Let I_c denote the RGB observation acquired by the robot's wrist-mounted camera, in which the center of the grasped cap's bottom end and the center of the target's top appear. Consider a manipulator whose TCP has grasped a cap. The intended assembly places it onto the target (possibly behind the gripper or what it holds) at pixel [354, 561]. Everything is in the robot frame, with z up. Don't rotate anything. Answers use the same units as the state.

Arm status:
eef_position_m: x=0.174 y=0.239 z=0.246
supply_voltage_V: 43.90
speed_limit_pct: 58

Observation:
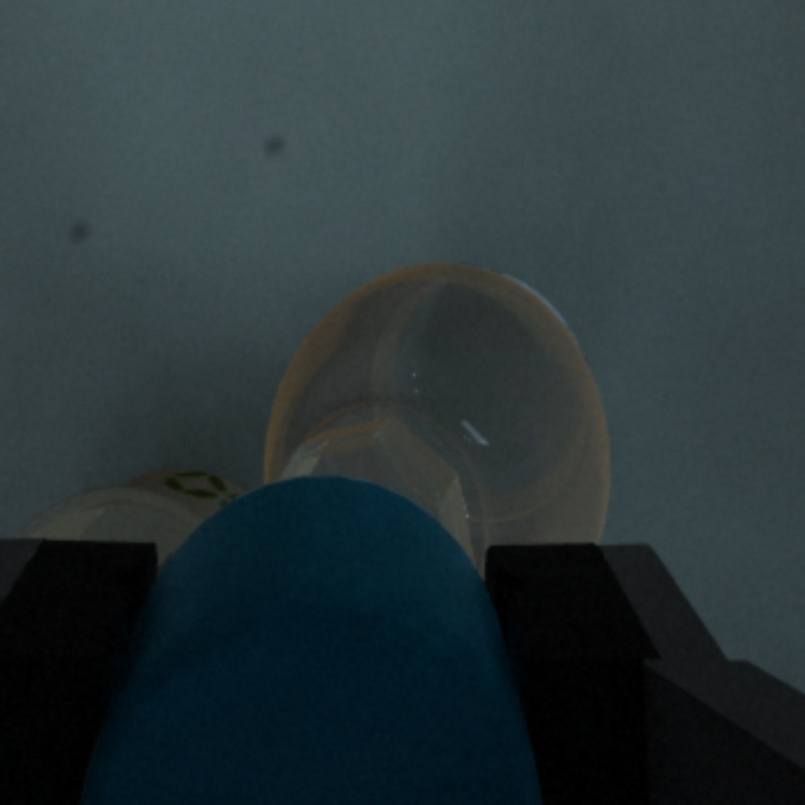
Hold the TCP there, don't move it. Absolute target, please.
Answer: x=0.174 y=0.239 z=0.246
